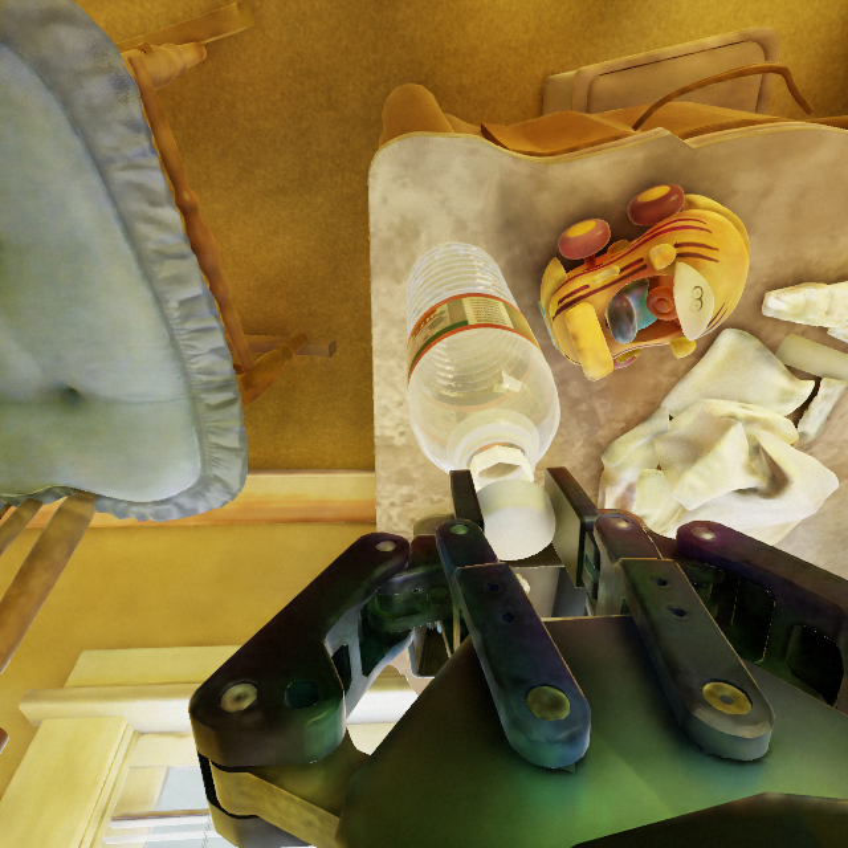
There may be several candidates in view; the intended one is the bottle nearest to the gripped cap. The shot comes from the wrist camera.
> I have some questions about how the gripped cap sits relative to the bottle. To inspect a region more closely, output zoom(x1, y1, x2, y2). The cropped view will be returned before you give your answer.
zoom(440, 410, 590, 560)
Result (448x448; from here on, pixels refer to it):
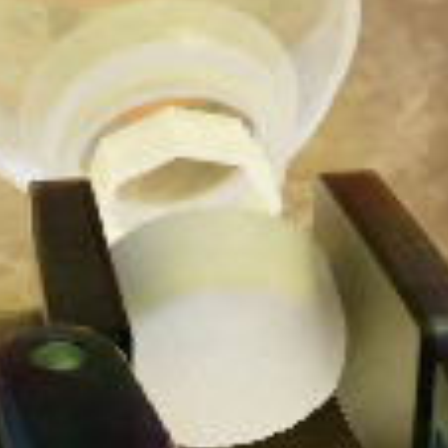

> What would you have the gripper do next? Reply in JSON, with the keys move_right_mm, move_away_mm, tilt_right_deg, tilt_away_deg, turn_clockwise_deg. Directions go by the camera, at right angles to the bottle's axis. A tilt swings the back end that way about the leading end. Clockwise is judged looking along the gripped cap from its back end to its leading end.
{"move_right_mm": 0.0, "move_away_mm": 0.1, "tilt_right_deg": 1, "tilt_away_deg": -1, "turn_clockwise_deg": 0}

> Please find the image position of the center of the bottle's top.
[185, 219]

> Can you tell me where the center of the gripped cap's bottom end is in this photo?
[204, 296]

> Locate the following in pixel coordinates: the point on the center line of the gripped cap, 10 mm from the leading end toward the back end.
[219, 365]

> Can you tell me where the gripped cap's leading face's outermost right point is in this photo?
[331, 271]

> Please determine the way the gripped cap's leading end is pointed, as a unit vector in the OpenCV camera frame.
[-0.02, -0.60, 0.80]

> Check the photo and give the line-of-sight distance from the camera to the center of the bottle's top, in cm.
18.4 cm

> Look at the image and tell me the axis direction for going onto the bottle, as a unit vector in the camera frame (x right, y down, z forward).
[-0.04, -0.58, 0.81]

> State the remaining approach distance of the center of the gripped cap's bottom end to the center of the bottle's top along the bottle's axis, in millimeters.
13 mm

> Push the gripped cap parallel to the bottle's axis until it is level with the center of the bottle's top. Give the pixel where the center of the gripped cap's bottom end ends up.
[185, 218]

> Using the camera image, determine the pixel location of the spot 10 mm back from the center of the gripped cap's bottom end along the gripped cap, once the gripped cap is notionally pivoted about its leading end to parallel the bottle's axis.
[221, 364]
